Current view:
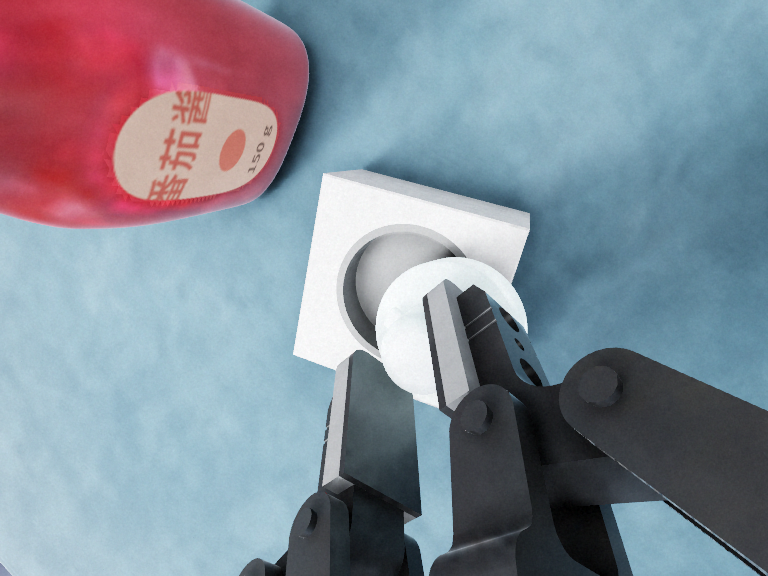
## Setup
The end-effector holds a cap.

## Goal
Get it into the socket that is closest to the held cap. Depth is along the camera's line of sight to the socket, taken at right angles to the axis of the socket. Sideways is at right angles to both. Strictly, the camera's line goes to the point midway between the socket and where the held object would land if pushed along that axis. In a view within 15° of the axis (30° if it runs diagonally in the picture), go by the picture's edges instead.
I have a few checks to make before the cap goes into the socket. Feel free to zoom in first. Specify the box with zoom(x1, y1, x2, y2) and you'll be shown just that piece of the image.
zoom(320, 80, 750, 510)
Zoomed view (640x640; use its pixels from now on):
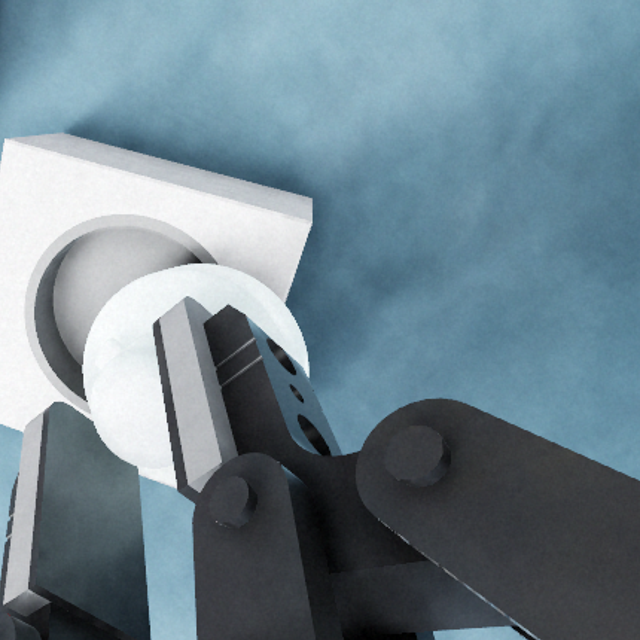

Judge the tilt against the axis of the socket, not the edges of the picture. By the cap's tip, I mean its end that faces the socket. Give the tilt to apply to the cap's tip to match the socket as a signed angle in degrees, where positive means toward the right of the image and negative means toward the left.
-10°

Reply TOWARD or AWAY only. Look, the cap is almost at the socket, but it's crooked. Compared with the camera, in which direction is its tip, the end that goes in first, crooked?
AWAY

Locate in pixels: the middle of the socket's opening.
(126, 324)

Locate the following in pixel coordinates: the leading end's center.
(203, 365)

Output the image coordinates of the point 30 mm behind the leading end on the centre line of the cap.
(153, 403)

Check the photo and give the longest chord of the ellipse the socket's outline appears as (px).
199 px

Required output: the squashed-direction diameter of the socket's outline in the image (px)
183 px

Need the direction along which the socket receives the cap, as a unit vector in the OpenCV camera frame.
[0.29, -0.28, 0.91]

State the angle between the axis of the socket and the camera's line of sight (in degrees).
23 degrees

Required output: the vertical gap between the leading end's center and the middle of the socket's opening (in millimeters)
6 mm

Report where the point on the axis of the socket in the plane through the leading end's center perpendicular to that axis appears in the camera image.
(119, 332)

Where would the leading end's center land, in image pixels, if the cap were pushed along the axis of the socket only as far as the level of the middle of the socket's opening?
(207, 355)
